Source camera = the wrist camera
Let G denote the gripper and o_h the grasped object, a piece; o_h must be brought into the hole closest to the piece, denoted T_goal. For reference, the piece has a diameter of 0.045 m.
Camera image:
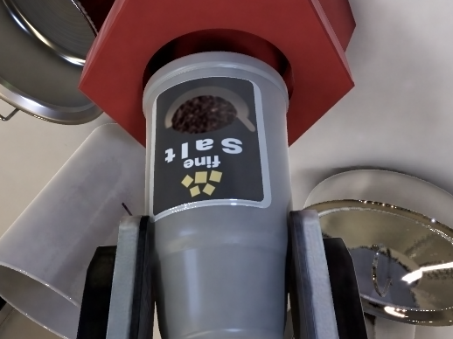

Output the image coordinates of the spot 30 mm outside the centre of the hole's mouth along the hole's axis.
(220, 164)

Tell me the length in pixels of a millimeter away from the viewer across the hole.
2.2

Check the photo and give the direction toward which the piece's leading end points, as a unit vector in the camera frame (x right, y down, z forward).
[-0.06, -0.79, 0.62]

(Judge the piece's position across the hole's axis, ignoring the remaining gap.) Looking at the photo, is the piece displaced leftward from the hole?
Yes

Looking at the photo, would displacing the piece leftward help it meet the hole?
No

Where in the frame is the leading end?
(216, 97)

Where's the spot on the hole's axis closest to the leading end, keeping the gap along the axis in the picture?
(219, 98)

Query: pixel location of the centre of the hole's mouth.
(219, 88)

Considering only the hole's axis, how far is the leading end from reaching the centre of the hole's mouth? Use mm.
4.3 mm

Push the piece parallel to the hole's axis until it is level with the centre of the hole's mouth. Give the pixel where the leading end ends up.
(215, 87)

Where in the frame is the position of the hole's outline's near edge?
(218, 28)

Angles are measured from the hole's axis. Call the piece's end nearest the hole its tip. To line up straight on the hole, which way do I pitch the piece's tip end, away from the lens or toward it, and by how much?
Away from the lens, 7°

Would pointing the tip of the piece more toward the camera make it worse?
Yes

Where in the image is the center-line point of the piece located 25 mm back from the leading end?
(218, 167)

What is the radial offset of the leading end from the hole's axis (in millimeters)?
1.1
